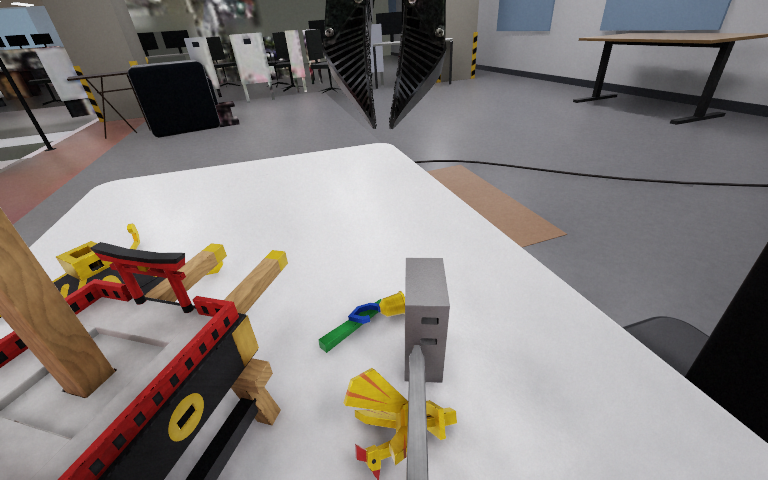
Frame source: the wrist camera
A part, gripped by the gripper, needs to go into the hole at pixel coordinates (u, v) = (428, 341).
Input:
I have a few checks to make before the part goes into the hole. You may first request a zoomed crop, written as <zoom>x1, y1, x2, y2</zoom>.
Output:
<zoom>370, 310, 470, 410</zoom>
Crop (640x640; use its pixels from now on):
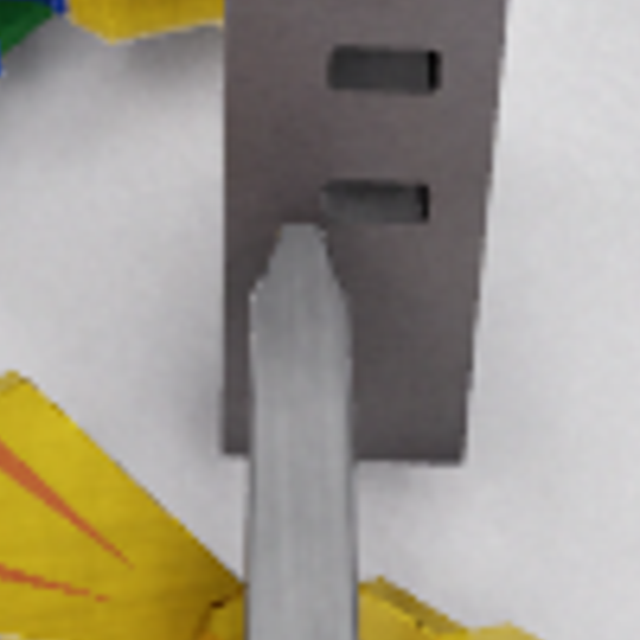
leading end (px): (299, 237)
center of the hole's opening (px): (376, 202)
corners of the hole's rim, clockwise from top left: (324, 180), (431, 183), (428, 224), (322, 221)
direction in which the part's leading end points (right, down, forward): [0.08, -0.38, 0.92]
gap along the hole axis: 1.1 mm
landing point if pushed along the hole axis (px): (299, 229)

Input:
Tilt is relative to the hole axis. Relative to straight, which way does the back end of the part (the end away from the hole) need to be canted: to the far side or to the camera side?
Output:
Far side

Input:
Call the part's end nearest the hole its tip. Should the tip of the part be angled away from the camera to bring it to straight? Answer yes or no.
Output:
no

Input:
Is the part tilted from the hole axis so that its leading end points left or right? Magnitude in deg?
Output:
right, 0.6°

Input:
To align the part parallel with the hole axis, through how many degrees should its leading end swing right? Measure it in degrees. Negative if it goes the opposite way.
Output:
-0.6

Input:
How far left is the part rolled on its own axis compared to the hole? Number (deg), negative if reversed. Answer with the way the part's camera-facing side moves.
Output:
+1.7

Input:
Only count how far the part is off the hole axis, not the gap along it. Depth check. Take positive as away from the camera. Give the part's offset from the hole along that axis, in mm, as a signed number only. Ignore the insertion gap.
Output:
+4.0

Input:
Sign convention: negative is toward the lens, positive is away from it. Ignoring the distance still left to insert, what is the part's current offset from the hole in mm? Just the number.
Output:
4.0
